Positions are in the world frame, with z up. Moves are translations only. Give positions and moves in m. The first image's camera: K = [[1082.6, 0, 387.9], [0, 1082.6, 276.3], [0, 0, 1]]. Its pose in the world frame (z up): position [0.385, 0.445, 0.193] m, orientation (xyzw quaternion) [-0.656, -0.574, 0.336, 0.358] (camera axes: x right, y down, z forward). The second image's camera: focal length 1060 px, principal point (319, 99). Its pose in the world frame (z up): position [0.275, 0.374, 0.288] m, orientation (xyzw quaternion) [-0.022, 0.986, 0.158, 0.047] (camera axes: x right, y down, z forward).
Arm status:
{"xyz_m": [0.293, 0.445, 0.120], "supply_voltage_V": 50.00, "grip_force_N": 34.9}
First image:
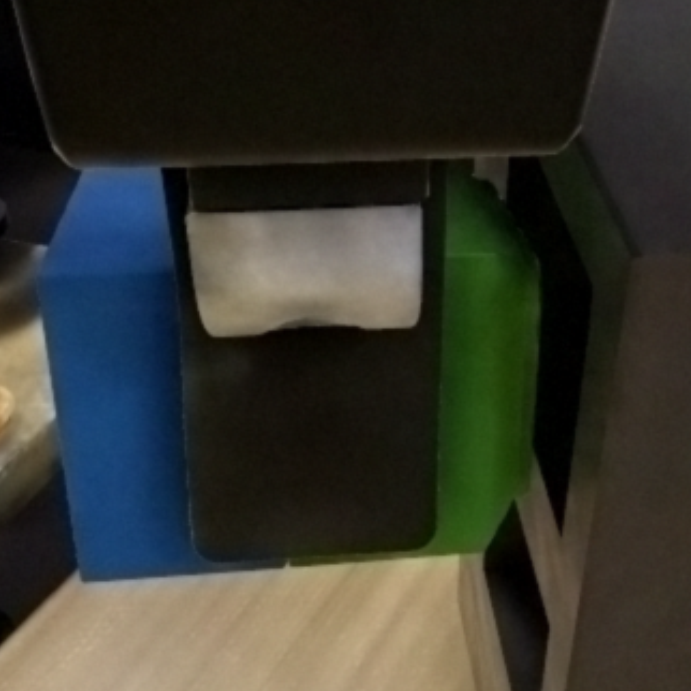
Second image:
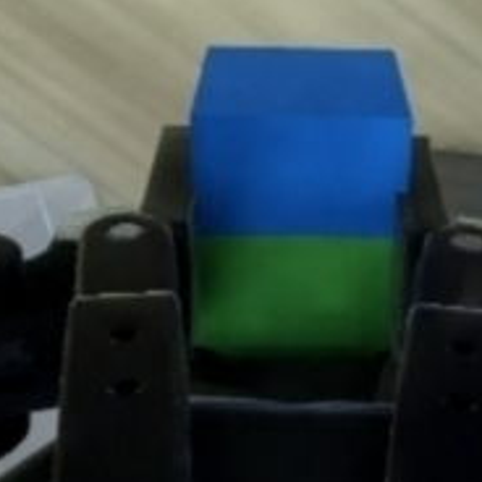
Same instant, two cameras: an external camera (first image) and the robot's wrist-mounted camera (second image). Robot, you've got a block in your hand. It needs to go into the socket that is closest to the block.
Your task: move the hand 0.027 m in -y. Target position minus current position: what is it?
[0.000, -0.027, 0.000]
